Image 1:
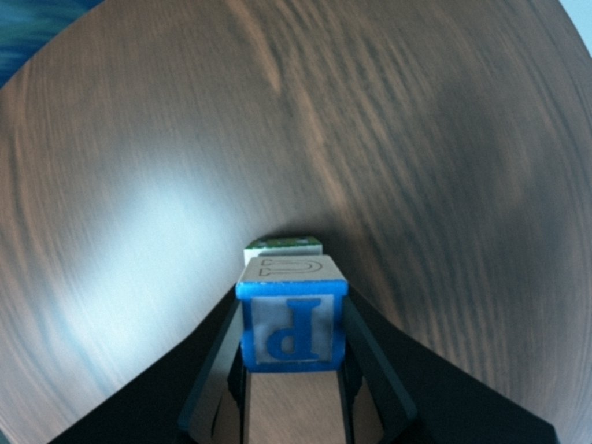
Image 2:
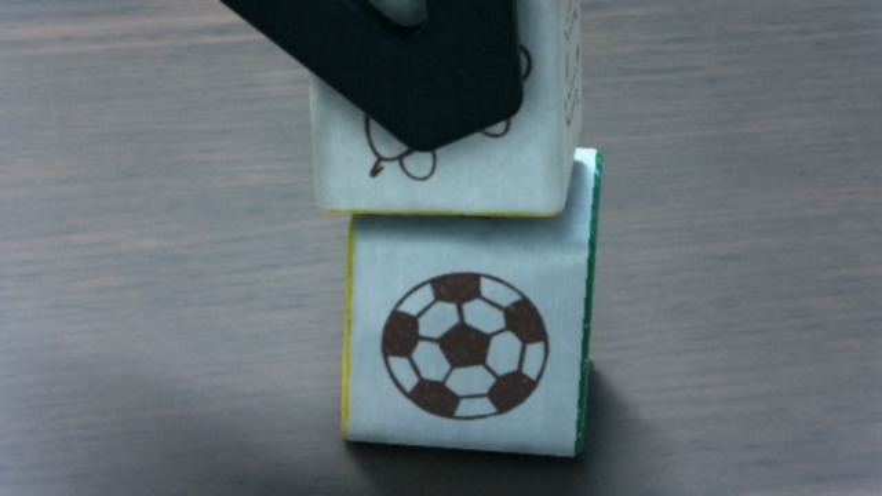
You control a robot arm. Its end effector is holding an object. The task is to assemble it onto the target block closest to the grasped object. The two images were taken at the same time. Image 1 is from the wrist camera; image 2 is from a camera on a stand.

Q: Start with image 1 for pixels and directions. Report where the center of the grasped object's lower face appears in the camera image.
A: (290, 293)
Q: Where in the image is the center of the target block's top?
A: (285, 283)
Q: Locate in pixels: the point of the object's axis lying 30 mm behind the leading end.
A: (293, 331)
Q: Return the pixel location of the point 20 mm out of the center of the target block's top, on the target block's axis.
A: (285, 299)
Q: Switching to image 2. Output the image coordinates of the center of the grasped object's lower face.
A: (452, 168)
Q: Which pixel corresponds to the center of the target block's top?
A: (479, 184)
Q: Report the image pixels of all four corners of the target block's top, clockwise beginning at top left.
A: (369, 129), (604, 145), (597, 243), (346, 226)
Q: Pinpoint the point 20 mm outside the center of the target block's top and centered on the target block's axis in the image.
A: (486, 37)
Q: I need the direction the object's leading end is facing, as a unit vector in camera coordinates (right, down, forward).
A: [0.04, 0.91, 0.42]
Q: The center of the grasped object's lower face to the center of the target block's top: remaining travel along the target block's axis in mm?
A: 2.8 mm
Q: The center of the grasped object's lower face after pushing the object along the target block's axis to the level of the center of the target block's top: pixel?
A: (451, 188)
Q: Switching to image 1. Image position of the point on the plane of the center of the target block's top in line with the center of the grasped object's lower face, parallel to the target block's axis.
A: (290, 291)
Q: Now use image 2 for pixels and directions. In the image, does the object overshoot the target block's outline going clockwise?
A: Yes.
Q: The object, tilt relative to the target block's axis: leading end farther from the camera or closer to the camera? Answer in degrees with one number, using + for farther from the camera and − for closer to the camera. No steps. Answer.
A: -1
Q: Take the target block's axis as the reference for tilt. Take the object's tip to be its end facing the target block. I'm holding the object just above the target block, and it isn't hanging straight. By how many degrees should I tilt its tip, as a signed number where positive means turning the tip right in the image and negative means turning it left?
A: -4°
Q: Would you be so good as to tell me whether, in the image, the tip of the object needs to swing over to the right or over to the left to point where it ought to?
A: It needs to swing 4° over to the left.
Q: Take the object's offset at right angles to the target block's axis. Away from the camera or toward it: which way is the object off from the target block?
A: toward
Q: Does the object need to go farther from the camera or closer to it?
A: Farther from the camera, by 1.6 mm.
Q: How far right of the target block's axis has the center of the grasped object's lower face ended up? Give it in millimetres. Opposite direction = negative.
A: -3.5
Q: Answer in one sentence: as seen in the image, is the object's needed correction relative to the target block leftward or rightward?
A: Its needed correction is rightward.
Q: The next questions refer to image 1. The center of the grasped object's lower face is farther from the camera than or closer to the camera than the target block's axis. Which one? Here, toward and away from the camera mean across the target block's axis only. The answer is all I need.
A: farther
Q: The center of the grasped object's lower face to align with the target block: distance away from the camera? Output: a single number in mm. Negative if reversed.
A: -3.4
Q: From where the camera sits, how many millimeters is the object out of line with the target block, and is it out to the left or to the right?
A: 1.8 mm, to the right
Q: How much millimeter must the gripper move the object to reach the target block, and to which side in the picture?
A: 1.8 mm to the left
